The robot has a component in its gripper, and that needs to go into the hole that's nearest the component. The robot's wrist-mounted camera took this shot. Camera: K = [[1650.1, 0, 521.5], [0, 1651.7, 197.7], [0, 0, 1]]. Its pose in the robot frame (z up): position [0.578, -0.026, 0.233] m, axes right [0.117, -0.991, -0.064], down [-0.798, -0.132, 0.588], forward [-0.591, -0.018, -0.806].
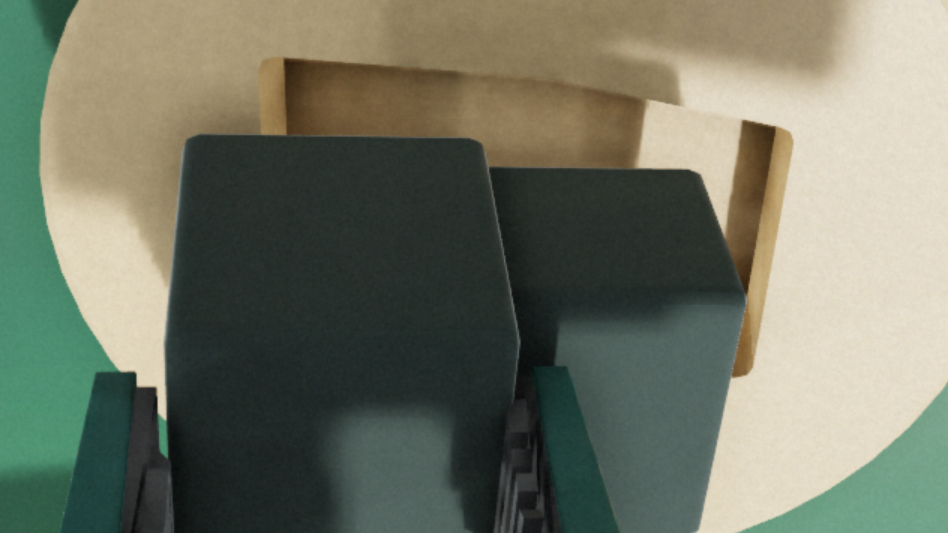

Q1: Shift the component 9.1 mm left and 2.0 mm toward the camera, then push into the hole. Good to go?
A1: Not yet. That move goes the wrong way. Tilt the component's rear end 10° left and 3° away from the camera, pivoting on its leading end. Turn it 2° counterclockwise, as seen from its rear end. Shift the component 9.1 mm right and 2.0 mm toward the camera. Then guide it straight in.

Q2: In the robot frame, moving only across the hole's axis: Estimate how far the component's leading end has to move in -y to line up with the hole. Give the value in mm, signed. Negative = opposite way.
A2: 9.1

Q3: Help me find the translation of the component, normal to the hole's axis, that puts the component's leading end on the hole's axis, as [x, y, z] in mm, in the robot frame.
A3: [1.9, -9.1, 0.0]

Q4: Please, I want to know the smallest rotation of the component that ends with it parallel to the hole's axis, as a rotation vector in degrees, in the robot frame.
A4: [-10, -3, 0]

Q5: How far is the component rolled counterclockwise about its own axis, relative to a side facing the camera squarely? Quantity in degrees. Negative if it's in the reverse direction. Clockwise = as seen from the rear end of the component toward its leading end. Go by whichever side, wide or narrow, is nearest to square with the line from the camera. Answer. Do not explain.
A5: -9

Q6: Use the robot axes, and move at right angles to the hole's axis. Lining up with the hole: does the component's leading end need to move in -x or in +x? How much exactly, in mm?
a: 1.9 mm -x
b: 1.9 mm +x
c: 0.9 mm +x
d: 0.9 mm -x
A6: b
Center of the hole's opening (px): (518, 240)
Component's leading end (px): (439, 288)
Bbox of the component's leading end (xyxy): [183, 128, 697, 428]
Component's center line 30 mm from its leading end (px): (460, 453)
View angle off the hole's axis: 38°
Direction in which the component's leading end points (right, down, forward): [-0.12, -0.56, 0.82]
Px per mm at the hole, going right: 7.7
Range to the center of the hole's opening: 21.3 cm
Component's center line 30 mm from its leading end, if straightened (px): (411, 460)
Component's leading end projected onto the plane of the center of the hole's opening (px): (447, 242)
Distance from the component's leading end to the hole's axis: 9.3 mm
